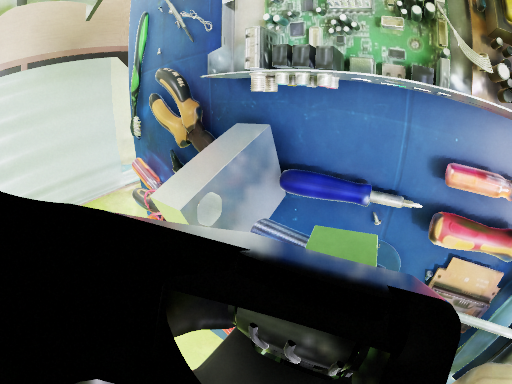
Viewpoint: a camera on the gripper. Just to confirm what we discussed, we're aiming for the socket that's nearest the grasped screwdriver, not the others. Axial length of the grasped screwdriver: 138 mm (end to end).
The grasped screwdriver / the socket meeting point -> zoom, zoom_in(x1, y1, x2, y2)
zoom_in(150, 140, 280, 270)
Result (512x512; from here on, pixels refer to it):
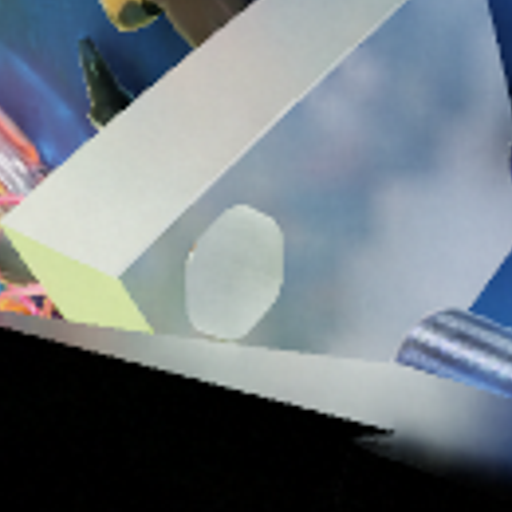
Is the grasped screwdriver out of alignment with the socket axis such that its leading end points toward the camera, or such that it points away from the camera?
away
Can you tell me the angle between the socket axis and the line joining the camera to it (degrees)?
47 degrees
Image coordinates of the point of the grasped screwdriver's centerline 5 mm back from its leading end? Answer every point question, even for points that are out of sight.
x=454, y=376
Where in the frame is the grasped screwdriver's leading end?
x=423, y=360
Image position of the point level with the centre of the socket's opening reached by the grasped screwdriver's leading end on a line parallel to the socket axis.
x=234, y=289
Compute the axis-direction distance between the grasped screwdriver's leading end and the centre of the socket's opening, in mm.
32.3 mm
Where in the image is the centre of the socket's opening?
x=236, y=274
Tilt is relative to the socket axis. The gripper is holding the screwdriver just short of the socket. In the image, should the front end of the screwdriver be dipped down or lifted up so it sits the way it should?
down
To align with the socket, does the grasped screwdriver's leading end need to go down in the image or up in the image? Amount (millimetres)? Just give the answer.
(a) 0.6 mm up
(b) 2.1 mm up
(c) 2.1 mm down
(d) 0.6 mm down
b
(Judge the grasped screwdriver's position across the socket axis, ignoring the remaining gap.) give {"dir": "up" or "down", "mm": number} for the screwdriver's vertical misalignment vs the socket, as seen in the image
{"dir": "down", "mm": 2.1}
